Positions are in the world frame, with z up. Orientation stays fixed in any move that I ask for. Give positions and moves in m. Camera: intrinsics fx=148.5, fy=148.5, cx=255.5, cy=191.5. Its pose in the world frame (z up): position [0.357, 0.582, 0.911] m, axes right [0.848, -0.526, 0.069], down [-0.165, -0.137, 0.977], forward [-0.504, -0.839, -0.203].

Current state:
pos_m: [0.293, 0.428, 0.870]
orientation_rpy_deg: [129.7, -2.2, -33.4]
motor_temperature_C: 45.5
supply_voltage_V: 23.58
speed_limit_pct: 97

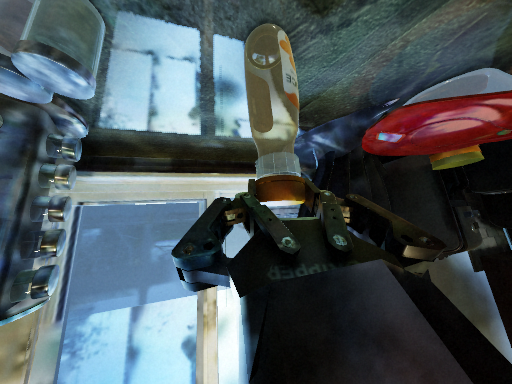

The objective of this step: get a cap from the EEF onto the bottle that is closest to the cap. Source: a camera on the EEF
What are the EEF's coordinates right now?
[0.293, 0.428, 0.870]
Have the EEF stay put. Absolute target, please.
[0.293, 0.428, 0.870]
